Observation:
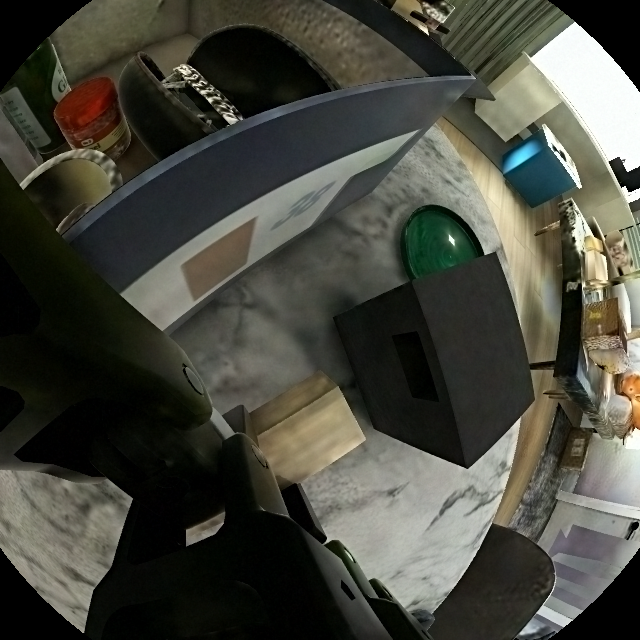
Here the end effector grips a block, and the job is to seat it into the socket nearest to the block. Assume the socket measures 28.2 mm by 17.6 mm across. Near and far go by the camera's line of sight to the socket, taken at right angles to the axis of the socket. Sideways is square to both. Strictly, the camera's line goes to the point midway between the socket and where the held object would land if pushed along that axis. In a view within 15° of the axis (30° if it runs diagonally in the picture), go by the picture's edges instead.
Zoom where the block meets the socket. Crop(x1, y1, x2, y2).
crop(200, 240, 530, 570)
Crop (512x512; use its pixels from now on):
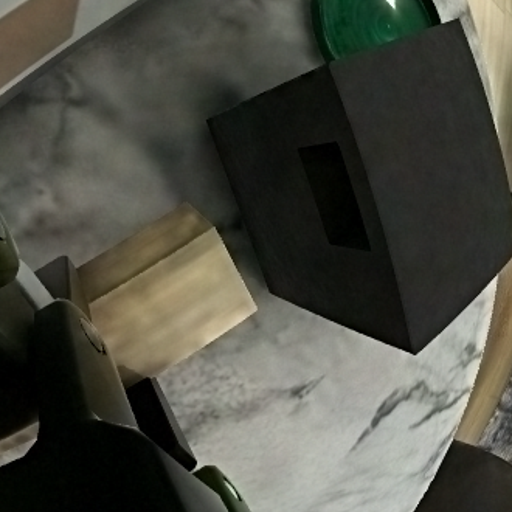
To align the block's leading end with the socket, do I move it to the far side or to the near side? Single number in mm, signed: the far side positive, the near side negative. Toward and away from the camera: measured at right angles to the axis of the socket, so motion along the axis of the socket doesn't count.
2
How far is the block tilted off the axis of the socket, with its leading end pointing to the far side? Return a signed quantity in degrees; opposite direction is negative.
-7.6
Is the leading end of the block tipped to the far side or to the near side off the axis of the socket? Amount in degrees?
7.6° to the near side
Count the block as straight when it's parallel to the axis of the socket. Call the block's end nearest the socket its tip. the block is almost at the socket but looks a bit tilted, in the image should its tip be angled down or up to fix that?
its tip should be angled down.
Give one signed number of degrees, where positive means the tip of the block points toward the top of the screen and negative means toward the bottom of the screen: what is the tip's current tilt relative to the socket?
8.3
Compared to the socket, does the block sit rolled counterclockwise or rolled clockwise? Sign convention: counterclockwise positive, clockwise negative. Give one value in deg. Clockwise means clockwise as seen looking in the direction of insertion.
-17.8
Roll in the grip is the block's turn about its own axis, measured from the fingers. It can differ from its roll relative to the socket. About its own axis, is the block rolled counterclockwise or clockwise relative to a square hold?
clockwise
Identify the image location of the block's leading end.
(223, 256)
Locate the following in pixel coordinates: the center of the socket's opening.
(333, 197)
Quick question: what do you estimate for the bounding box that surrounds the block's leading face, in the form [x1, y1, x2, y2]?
[186, 200, 259, 310]
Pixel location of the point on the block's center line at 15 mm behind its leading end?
(164, 294)
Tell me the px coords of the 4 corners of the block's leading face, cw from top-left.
(186, 200), (214, 225), (259, 310), (229, 279)
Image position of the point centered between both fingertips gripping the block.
(72, 338)
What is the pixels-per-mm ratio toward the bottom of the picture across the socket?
4.0
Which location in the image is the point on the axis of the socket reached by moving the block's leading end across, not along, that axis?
(220, 256)
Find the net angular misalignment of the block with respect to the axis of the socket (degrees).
11.2
